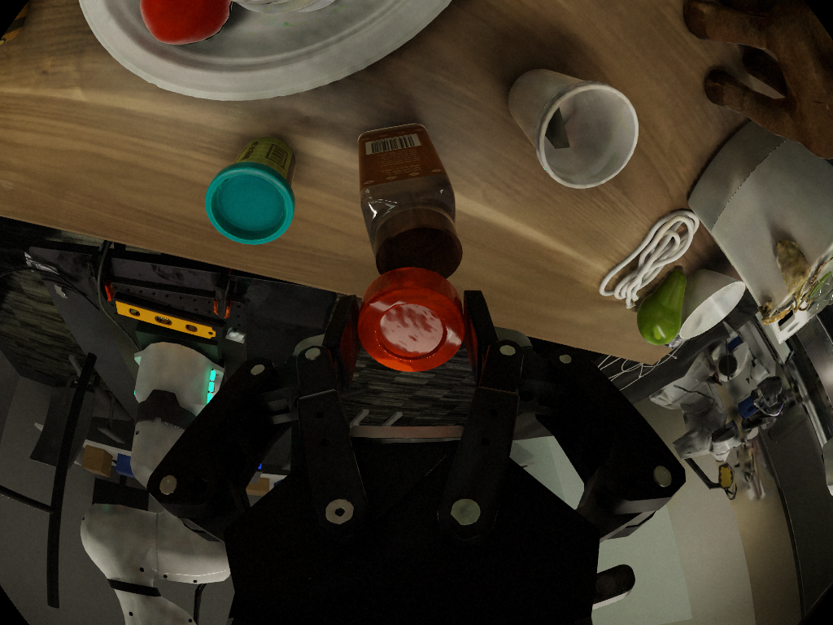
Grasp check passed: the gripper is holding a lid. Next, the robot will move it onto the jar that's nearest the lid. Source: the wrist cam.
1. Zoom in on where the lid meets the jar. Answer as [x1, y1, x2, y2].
[320, 200, 530, 410]
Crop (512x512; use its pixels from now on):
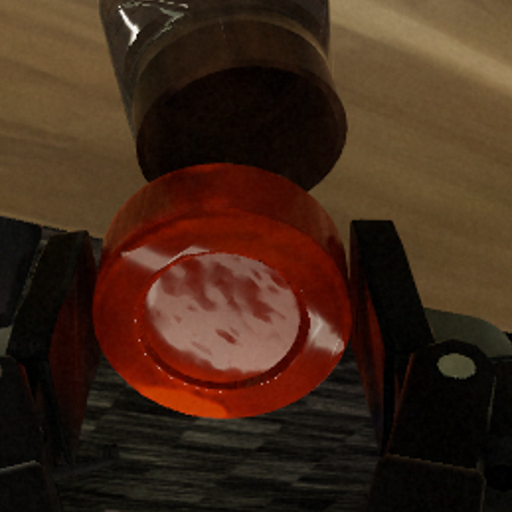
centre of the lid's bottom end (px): (223, 273)
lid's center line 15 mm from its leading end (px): (221, 323)
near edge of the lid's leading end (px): (204, 162)
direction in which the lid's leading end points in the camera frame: [0.01, -0.54, 0.84]
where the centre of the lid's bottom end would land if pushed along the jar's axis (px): (214, 219)
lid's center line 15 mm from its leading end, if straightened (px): (235, 343)

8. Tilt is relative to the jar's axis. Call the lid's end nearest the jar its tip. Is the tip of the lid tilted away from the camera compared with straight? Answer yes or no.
yes

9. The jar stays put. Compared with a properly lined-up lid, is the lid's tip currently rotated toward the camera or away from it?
The tip is rotated 20° away from the camera.

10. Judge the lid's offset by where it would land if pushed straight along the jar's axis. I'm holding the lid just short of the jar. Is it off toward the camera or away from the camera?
It's off away from the camera.

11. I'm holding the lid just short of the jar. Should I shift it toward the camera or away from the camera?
I should shift it toward the camera.

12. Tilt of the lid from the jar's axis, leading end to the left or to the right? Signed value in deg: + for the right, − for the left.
6

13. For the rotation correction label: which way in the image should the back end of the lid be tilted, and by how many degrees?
Right, 6°
